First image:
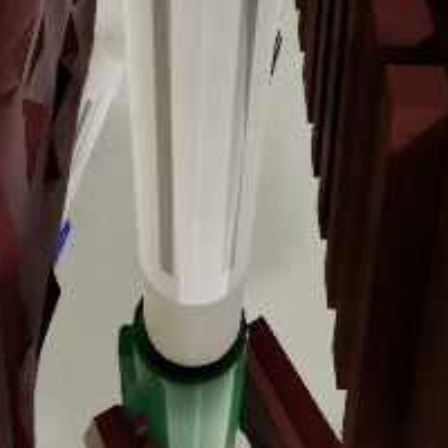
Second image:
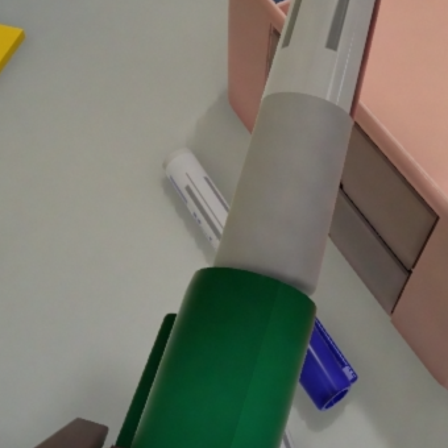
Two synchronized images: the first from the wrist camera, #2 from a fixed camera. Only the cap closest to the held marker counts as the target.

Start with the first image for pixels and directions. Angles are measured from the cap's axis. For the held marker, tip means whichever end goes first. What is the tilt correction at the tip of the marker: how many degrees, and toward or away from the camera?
7.6° toward the camera

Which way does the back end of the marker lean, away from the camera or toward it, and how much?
Toward the camera, 7.6 degrees.

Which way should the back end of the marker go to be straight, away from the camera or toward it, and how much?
Away from the camera, 7.6 degrees.
